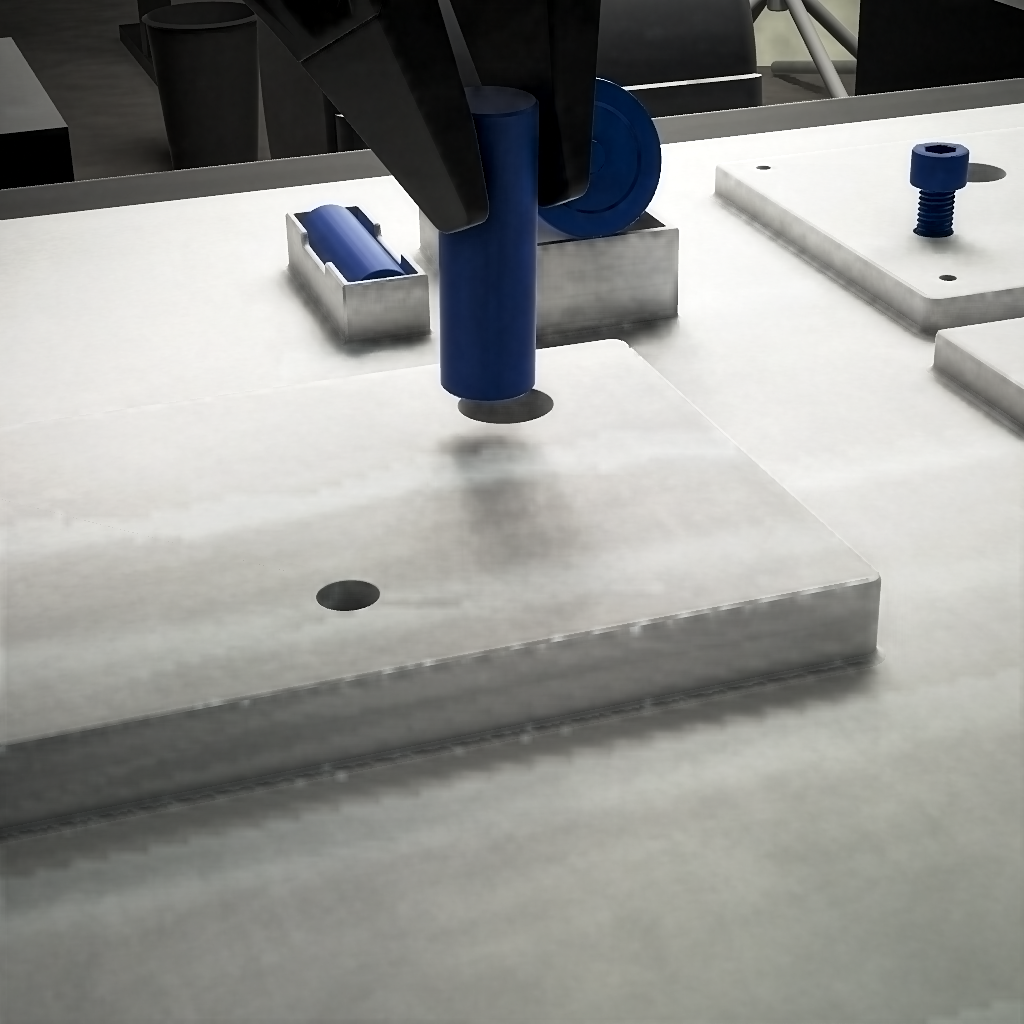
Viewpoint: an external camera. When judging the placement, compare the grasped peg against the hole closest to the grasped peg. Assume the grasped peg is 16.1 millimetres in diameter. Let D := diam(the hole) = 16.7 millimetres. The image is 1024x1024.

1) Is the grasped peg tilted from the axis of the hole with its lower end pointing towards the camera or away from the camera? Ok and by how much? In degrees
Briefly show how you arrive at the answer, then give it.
If it were straight, the grasped peg would be seen about 68° from end-on
It's seen about 65° from end-on
Its tail end leans 68 - 65 = 3° towards the camera, so its lower end points away from the camera
Answer: 3° away
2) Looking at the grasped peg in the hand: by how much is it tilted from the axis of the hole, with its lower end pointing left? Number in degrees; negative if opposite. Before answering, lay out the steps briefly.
Lower end at [487, 383]
30 mm back along its center line: [487, 214]
If it were straight, that would be at [483, 212]
The difference has a component of 4.8 px right
At about 6.16 px/mm, that's 4.8 / 6.16 = 0.8 mm
Its tail end leans asin(0.8 / 30) = 2° that way, so its lower end points left
Answer: 2
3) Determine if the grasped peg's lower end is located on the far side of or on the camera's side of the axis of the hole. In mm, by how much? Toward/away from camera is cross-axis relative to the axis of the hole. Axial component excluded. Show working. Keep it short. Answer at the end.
Lower end at [487, 383], hole at [505, 403]
Gap along the axis ≈ 8.5 mm
Pushed straight in, it lands at [489, 429]
Its miss has a component of 25.0 px towards the camera
Scale that way ≈ 2.28 px/mm
Offset = 25.0 / 2.28 = 11.0 mm
Answer: 11.0 mm to the camera's side
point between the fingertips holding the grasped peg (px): [518, 214]
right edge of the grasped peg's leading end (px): [535, 383]
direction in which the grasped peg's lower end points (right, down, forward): [-0.01, 0.88, 0.48]
